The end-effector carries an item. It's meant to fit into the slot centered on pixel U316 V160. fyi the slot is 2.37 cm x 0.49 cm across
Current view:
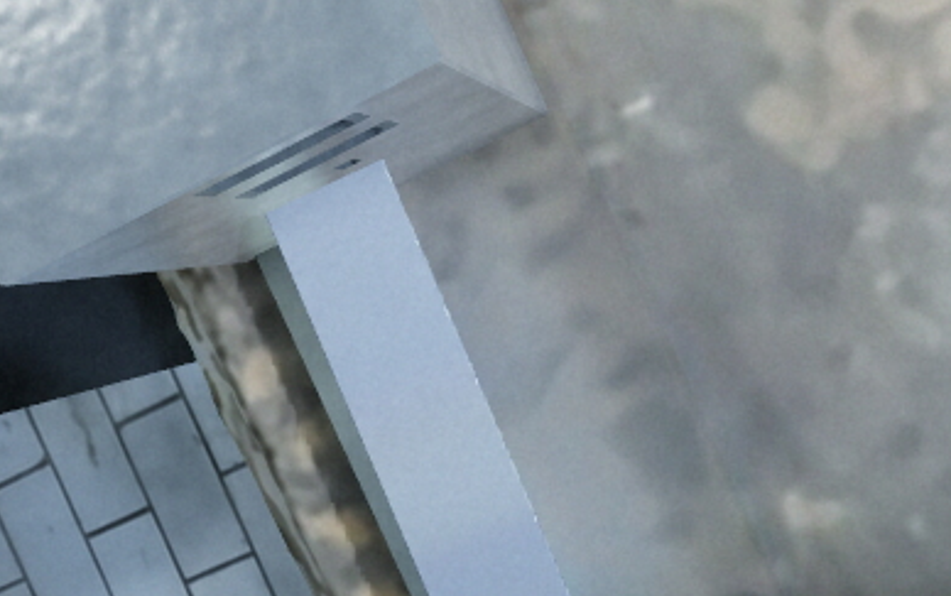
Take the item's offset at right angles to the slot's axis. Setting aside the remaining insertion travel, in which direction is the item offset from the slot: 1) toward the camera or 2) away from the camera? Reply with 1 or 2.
1

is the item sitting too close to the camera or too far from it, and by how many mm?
too close to the camera, 7 mm
